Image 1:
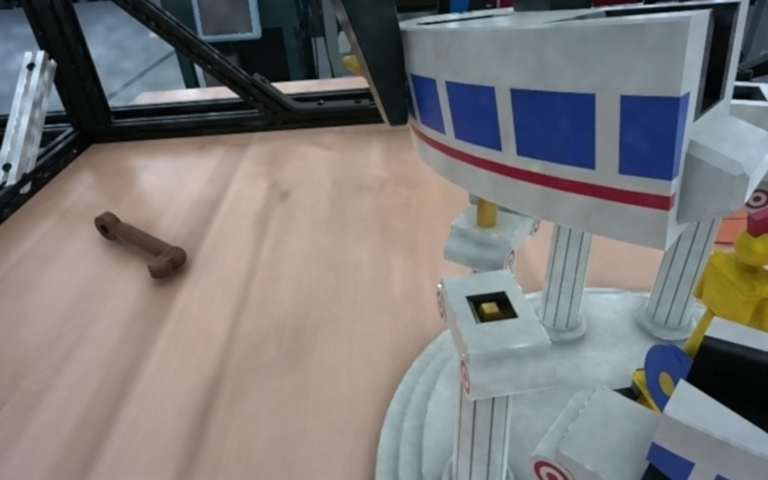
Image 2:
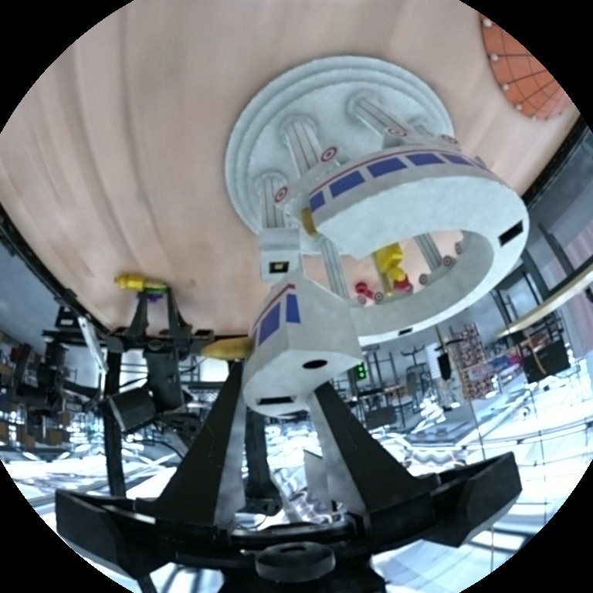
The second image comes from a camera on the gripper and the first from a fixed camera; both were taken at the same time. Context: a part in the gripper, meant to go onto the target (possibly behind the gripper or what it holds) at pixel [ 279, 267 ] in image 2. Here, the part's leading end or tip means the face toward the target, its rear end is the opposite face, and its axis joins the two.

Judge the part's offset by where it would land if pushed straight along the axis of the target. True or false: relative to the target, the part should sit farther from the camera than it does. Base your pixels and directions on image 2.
False
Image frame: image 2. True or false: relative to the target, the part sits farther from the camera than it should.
True
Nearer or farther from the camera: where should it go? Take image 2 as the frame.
nearer
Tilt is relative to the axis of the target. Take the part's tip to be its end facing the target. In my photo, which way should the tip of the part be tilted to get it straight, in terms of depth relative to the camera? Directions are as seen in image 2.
Toward the camera
